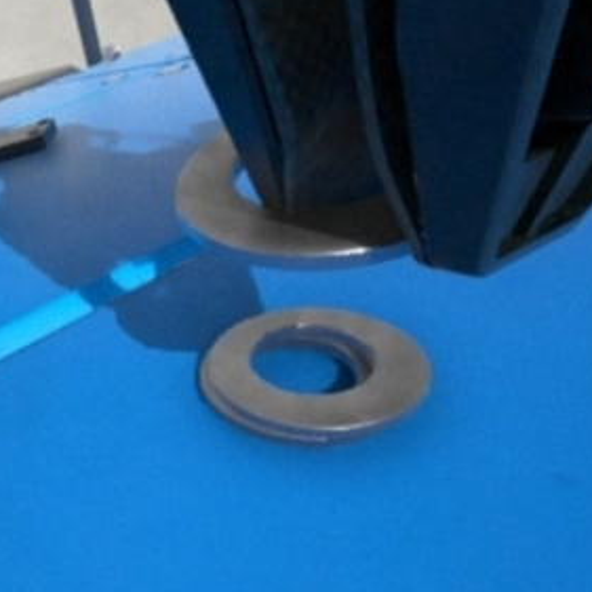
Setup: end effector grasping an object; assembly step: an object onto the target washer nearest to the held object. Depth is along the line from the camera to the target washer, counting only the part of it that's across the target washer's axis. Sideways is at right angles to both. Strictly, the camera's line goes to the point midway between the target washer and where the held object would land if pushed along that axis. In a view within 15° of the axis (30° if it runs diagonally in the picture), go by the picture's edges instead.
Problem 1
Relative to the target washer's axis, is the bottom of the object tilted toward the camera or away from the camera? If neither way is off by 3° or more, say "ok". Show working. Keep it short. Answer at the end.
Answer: If it were straight, the object would be seen about 70° from end-on
It's seen about 57° from end-on
Its top leans 70 - 57 = 13° toward the camera, so its bottom points away from the camera
Answer: away

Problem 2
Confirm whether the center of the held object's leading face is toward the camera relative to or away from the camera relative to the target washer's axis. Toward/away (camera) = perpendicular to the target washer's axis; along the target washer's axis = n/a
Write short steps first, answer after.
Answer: Bottom at (318, 179), target washer at (308, 356)
Gap along the axis ≈ 30.7 mm
Pushed straight on, it lands at (308, 387)
Its miss has a component of 31.7 px toward the camera
Scale that way ≈ 4.21 px/mm
Offset = 31.7 / 4.21 = 7.5 mm
Answer: toward

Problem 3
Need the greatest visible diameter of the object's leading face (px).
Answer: 333

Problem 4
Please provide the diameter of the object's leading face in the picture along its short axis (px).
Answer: 160

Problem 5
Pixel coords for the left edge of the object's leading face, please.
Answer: (179, 194)
